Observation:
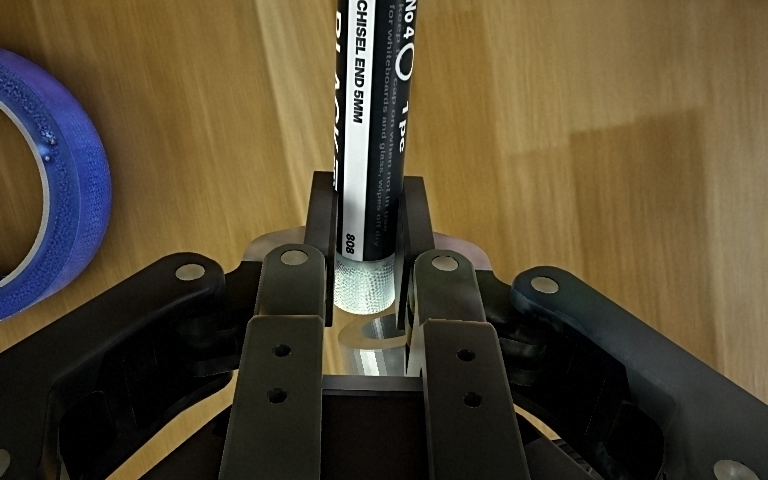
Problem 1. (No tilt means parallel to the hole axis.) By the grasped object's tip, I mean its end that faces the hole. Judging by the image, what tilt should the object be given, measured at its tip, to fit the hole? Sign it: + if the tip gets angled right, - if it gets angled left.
13°
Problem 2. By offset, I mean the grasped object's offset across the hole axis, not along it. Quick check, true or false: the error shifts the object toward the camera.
True
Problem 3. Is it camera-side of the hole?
Yes.
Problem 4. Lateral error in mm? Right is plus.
-7 mm
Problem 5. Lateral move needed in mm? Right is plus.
7 mm
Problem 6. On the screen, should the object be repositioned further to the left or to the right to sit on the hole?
It should be repositioned further to the right.
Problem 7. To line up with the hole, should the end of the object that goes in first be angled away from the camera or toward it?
toward
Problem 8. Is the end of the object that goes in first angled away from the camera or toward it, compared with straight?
away
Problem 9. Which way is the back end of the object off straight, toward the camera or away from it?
Toward the camera, by 22°.
